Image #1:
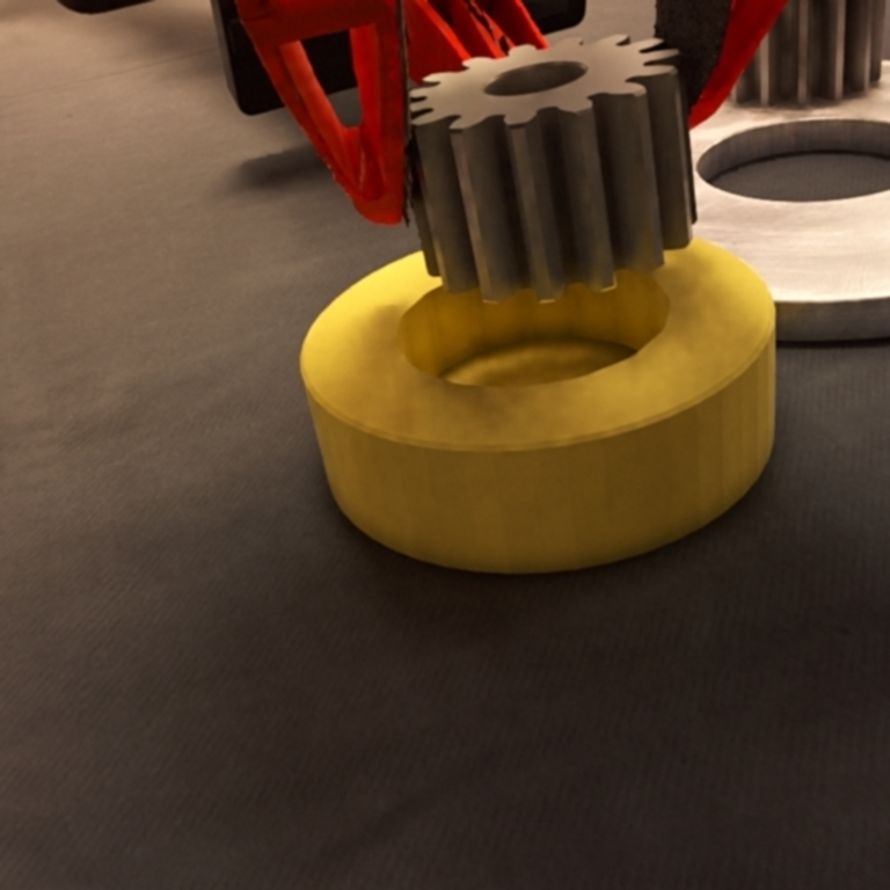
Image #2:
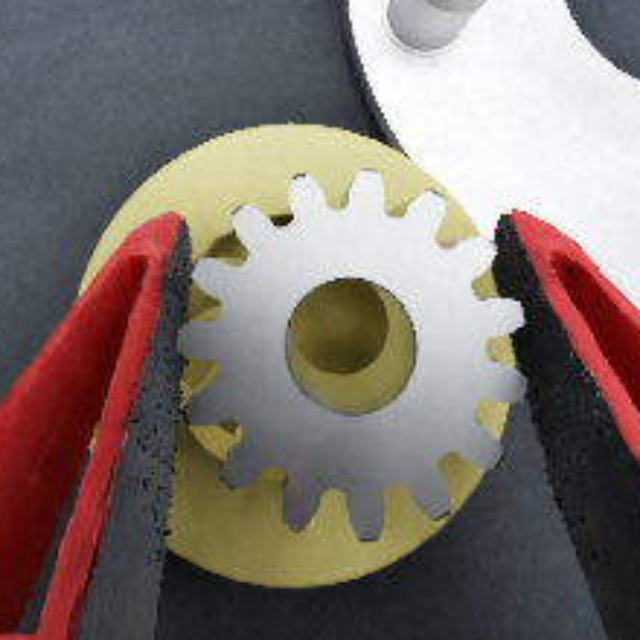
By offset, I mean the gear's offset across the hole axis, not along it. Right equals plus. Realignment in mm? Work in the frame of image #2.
-6.7 mm
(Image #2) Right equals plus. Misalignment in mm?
6.7 mm
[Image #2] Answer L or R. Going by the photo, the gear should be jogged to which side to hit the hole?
L
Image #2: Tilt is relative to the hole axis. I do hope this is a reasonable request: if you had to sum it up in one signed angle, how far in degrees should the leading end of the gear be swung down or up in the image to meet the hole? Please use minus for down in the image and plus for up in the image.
+1.7°
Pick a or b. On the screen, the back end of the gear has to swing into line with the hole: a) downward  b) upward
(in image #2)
a
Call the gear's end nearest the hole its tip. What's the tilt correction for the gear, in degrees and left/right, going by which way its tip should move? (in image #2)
2.5° left
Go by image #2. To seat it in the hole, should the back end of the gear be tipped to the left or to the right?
right
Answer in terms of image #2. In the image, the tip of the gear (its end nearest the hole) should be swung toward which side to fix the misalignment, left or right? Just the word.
left
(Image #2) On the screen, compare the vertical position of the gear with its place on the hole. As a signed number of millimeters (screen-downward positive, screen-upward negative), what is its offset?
-4.3 mm
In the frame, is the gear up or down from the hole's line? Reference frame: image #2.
It's up from the line in the frame.
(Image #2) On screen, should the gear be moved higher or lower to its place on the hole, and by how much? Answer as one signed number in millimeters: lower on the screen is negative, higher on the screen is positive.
-4.3 mm
